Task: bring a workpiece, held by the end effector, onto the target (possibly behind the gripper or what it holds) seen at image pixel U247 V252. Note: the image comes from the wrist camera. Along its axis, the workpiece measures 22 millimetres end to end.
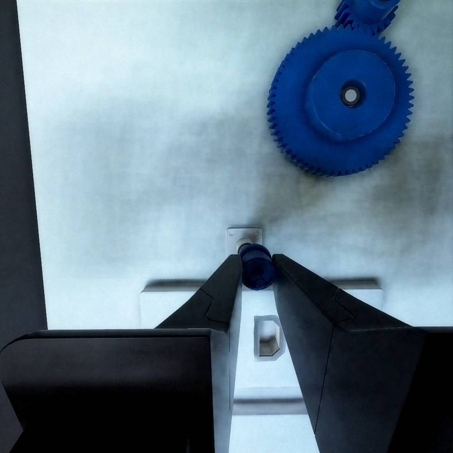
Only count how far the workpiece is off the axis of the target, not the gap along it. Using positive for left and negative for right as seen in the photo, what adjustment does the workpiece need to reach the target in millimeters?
+2.8 mm

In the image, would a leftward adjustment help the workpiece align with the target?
Yes

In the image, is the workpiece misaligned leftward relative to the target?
No

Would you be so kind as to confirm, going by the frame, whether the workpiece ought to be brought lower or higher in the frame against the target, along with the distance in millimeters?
Higher, 2.6 mm

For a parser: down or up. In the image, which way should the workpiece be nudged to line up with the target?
up

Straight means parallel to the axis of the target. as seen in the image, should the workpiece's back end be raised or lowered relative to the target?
it should be raised.

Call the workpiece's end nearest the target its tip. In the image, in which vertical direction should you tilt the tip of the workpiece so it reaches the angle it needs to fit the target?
Down

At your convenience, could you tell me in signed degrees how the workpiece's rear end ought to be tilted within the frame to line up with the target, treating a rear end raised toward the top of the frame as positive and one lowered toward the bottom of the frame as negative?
+8°
